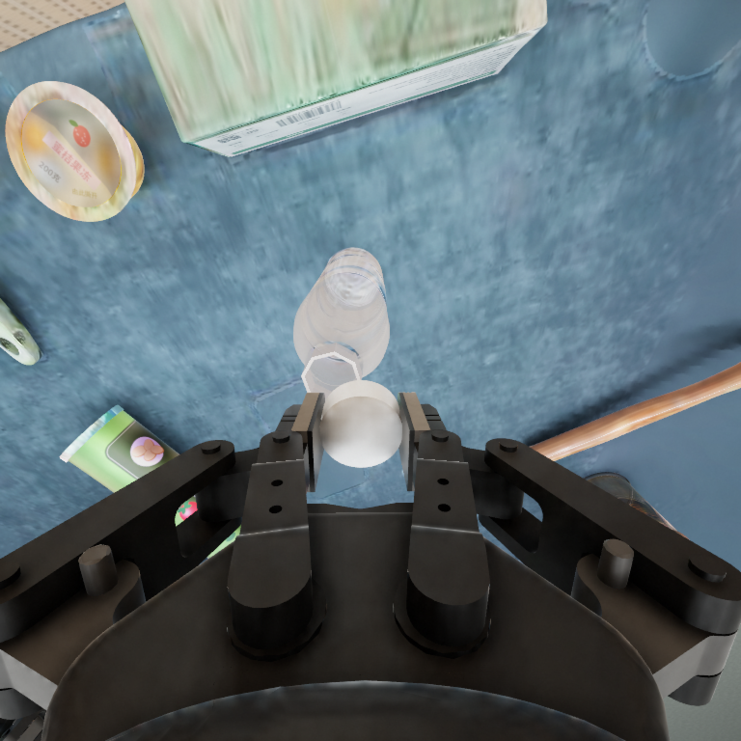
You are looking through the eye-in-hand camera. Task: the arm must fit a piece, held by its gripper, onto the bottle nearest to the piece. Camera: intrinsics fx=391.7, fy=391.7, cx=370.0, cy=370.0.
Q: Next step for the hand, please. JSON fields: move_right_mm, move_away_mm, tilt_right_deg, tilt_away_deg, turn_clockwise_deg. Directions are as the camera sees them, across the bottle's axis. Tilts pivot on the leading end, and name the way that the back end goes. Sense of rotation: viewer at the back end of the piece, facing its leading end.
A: {"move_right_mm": -13.8, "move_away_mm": -7.0, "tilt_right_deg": -1, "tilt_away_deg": 0, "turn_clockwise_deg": 0}
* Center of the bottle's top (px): (331, 379)
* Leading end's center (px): (361, 415)
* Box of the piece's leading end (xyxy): [322, 380, 399, 447]
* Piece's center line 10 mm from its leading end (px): (361, 428)
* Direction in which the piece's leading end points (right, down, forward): [-0.02, -0.40, 0.91]
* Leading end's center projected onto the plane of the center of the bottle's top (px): (362, 398)
